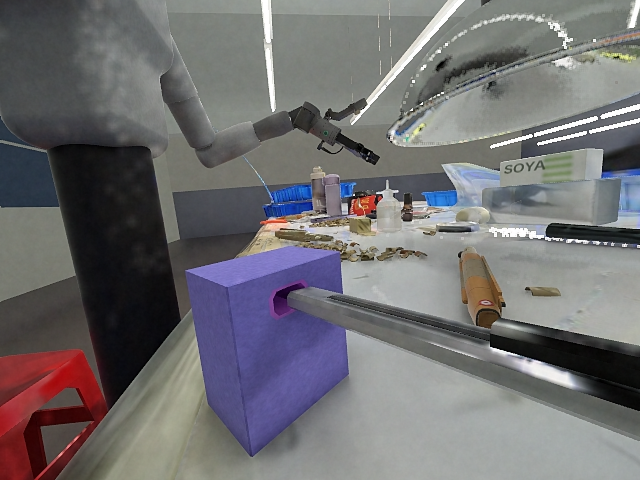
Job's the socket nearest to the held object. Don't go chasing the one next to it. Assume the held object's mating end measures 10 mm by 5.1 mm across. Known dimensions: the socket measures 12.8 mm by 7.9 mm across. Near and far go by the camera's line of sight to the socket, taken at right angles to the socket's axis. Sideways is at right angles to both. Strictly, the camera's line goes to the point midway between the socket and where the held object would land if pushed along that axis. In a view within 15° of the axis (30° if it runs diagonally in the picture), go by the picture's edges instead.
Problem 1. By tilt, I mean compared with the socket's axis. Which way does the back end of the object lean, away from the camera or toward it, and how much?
Toward the camera, 6 degrees.

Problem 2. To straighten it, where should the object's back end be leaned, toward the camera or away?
It should be leaned away from the camera.

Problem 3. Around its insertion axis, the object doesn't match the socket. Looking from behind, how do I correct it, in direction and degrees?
Counter-clockwise by 5°

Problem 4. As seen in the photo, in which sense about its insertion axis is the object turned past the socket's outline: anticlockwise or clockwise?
clockwise
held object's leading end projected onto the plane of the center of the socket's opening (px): (289, 293)
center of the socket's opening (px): (290, 298)
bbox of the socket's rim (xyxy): [273, 283, 305, 315]

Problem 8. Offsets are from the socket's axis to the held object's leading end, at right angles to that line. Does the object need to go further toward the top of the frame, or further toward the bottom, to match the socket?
Further toward the bottom

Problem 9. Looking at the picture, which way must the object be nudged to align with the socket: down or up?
Down
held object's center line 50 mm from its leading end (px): (494, 355)
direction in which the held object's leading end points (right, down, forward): [-0.64, -0.01, 0.77]

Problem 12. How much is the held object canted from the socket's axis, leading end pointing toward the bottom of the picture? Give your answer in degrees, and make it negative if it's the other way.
0

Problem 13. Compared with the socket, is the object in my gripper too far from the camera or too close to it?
It's too close to the camera.

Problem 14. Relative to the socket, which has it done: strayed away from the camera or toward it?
toward
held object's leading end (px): (301, 297)
